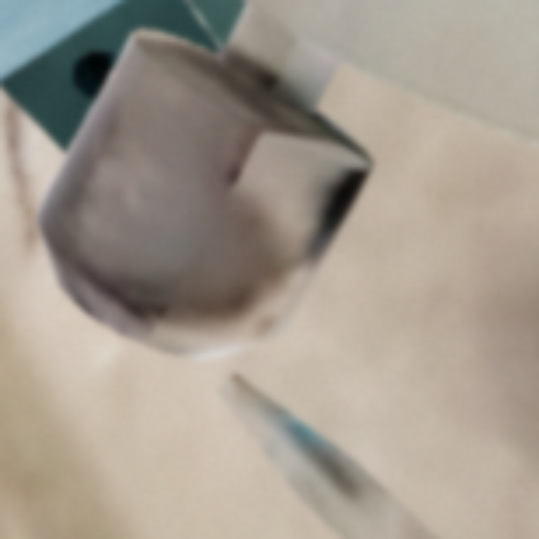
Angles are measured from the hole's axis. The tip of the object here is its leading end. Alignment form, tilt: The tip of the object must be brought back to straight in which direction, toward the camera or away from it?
The tip must be brought back 14° away from the camera.
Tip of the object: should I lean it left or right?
Right.
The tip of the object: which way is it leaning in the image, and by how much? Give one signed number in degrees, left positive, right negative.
17°
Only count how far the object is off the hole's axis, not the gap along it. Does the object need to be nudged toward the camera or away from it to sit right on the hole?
Toward it
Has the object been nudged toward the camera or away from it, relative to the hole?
Away from it
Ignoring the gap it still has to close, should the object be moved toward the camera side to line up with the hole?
Yes
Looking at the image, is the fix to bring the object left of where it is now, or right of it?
The fix is to bring it right.
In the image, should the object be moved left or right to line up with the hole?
Right
